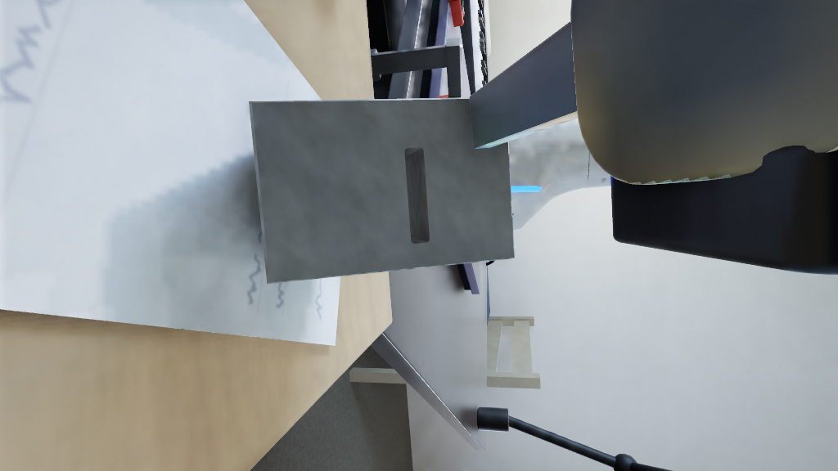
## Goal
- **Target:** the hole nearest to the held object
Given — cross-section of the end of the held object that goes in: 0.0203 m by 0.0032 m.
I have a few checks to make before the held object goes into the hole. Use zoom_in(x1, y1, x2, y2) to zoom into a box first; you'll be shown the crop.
zoom_in(350, 0, 770, 420)
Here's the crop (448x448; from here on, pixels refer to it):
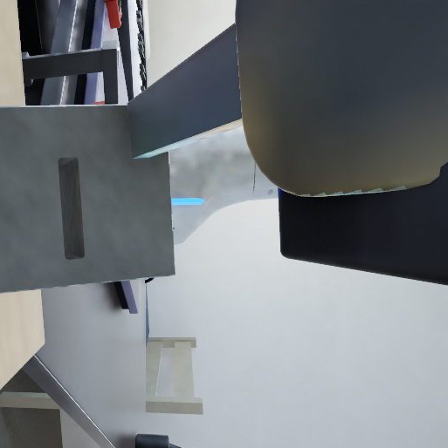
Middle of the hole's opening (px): (71, 208)
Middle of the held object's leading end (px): (138, 130)
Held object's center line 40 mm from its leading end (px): (357, 11)
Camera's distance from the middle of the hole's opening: 9.4 cm
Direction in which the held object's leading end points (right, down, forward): [-0.21, -0.07, 0.97]
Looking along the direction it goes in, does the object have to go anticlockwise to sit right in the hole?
No
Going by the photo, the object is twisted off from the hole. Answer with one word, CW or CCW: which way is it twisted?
CCW
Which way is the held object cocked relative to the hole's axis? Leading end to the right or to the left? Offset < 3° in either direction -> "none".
none
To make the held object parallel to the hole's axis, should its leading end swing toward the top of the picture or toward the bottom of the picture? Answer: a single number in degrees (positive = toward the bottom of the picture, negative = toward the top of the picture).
0.6
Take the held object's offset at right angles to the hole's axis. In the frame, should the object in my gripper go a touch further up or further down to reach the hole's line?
down
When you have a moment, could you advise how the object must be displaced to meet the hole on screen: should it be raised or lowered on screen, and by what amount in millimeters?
Lowered, 11.2 mm
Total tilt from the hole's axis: 0.6°
